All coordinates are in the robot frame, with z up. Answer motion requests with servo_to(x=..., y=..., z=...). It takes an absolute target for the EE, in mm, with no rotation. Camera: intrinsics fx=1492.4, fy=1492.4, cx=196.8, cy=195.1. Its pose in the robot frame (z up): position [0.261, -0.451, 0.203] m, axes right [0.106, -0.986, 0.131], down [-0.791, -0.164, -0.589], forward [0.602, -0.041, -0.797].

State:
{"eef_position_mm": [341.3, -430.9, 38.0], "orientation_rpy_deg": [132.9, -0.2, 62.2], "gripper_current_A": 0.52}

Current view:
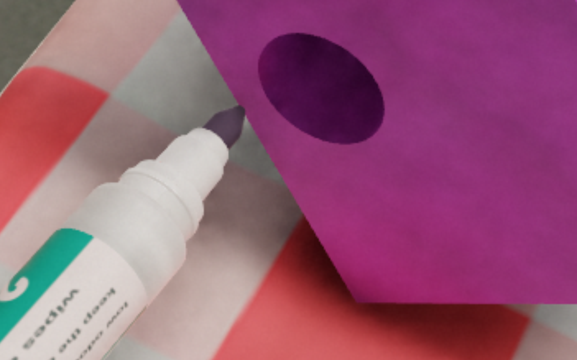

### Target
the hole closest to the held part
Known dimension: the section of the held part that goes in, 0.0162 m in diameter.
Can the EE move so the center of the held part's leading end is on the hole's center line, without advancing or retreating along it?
servo_to(x=337.3, y=-439.9, z=46.2)
